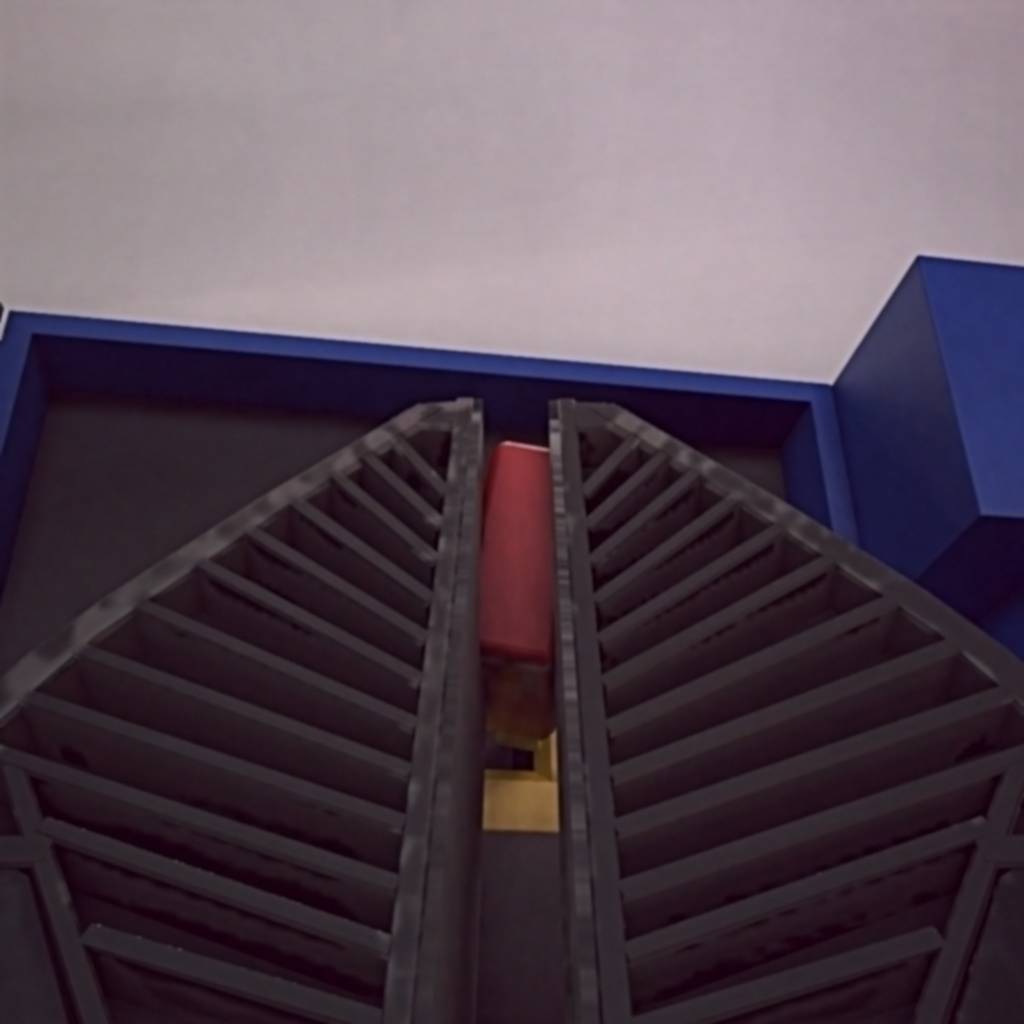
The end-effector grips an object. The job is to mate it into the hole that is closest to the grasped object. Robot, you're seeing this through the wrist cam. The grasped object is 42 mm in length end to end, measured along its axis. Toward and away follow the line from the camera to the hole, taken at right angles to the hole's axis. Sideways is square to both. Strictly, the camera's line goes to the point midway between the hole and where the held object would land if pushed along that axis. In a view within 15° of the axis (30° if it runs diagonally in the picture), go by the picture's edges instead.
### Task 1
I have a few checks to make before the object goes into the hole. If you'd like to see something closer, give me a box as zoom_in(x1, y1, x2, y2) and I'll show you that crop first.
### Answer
zoom_in(270, 460, 700, 890)
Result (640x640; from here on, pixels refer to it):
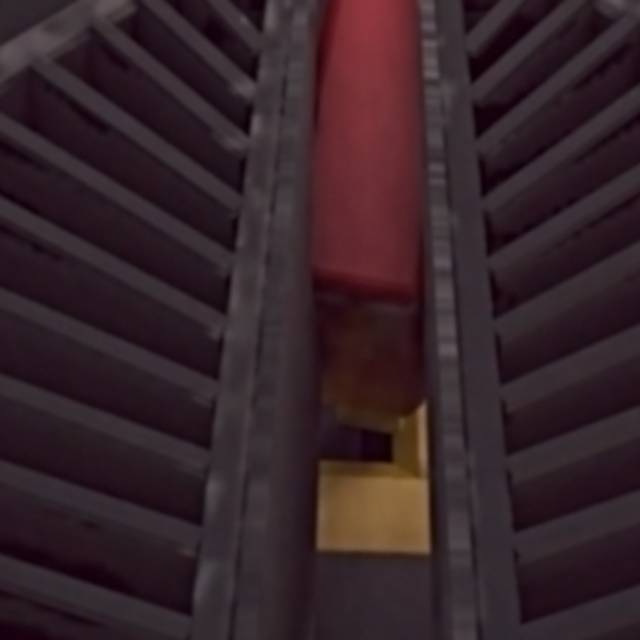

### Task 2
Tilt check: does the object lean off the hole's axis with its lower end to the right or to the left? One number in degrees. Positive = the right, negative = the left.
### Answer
6

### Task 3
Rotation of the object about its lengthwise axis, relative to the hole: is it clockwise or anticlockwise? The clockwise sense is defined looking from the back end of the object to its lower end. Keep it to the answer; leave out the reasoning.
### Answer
clockwise

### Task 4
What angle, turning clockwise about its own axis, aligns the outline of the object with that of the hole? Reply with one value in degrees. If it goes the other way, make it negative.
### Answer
-11

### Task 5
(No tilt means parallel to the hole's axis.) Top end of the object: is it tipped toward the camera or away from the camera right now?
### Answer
toward

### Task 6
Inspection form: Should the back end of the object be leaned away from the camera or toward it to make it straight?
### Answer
The back end should be leaned 11° away from the camera.

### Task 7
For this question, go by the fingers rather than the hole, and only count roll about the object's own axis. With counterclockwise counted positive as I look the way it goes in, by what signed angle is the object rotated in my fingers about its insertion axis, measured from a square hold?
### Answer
-11°

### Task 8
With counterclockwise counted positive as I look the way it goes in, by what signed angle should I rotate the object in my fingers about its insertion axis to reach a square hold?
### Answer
11°

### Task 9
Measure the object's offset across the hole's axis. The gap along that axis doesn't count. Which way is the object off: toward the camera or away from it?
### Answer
Away from the camera, 1 mm.

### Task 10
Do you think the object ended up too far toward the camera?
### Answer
No
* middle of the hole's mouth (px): (354, 365)
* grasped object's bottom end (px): (384, 347)
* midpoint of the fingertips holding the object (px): (371, 127)
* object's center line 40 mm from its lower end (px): (378, 142)
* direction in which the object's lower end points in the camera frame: [0.02, 0.39, 0.92]
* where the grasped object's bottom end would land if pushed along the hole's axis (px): (378, 361)
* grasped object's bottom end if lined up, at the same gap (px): (360, 351)
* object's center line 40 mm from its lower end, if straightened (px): (519, 47)
